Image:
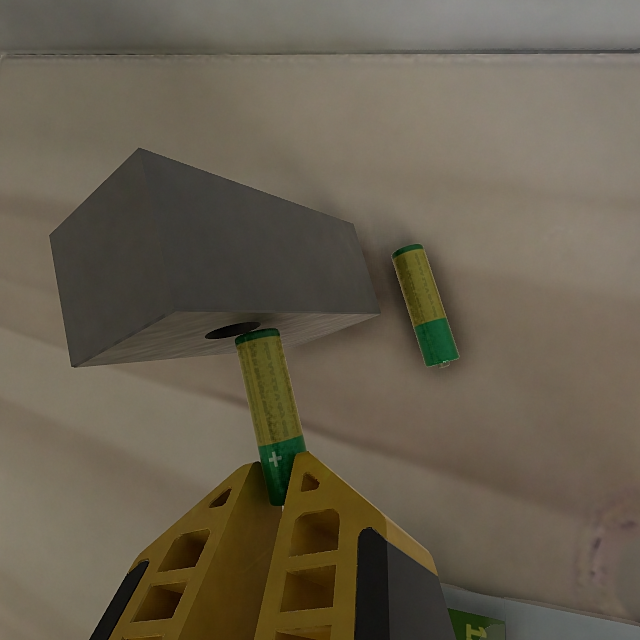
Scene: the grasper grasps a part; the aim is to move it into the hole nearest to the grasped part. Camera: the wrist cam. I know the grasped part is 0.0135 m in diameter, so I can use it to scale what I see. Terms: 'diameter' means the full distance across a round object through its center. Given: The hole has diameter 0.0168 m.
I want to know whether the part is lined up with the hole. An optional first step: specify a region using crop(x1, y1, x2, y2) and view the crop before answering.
crop(120, 280, 340, 500)
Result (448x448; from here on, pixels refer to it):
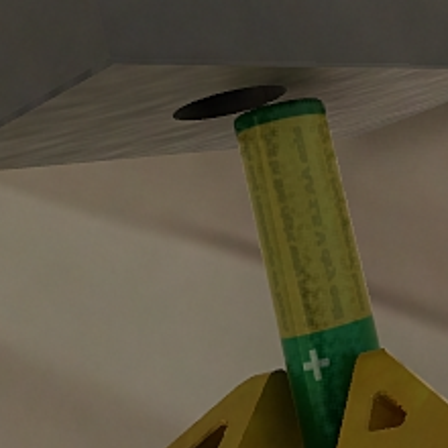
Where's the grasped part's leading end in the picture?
[277, 106]
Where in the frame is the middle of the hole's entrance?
[230, 103]
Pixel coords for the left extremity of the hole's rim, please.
[172, 117]
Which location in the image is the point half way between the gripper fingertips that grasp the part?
[335, 374]
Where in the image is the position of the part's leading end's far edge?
[277, 113]
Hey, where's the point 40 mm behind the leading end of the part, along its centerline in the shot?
[338, 379]
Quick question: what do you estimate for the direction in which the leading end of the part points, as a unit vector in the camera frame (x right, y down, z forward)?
[-0.24, -0.96, 0.16]
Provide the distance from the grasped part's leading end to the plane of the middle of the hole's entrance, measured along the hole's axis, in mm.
2.0 mm
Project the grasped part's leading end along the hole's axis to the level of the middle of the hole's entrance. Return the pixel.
[273, 92]
